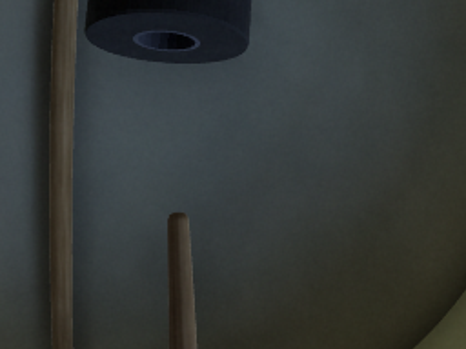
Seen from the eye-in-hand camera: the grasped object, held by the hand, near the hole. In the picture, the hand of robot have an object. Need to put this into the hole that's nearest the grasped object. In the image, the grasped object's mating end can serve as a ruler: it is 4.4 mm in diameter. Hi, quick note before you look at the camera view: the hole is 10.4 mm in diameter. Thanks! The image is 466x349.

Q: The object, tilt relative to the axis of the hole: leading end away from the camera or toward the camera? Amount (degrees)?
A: Away, 3 degrees
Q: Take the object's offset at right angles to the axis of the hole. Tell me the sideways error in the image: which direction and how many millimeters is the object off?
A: Right, 4 mm
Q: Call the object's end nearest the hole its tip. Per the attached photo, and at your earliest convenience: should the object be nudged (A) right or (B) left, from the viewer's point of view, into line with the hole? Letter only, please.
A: B
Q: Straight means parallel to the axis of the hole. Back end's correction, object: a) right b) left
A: b
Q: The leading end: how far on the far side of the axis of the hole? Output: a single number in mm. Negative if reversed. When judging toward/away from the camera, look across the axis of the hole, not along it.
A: -3
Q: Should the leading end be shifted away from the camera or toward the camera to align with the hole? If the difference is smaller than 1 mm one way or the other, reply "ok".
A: Away
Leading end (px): [177, 212]
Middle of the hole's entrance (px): [166, 41]
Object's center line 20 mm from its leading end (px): [182, 326]
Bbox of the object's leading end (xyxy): [167, 211, 188, 212]
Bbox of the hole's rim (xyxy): [137, 31, 195, 49]
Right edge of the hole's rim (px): [195, 43]
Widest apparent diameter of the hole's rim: 57 px
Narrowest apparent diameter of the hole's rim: 17 px
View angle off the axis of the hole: 72 degrees
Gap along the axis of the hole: 31 mm
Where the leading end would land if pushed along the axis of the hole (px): [191, 38]
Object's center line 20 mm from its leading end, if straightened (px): [168, 325]
